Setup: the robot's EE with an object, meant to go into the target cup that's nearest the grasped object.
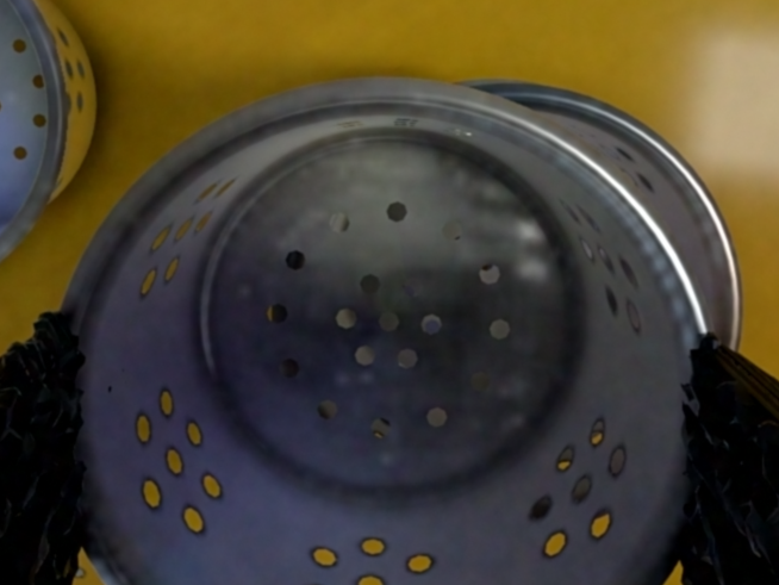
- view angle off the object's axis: 17 degrees
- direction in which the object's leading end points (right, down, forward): [0.00, -0.12, 0.99]

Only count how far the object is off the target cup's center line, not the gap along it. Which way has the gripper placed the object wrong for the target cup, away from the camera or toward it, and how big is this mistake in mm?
Toward the camera, 4.0 mm.
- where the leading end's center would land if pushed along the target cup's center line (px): (389, 314)

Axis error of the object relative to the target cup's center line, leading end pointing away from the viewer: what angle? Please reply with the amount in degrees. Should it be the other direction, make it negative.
1
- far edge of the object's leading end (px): (417, 500)
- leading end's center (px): (388, 320)
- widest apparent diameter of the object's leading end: 386 px
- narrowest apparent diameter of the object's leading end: 372 px
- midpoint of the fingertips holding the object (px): (386, 359)

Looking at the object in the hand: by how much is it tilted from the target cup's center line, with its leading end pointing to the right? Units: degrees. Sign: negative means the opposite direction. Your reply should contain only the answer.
-1
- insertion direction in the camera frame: [0.01, -0.14, 0.99]
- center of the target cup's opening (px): (506, 322)
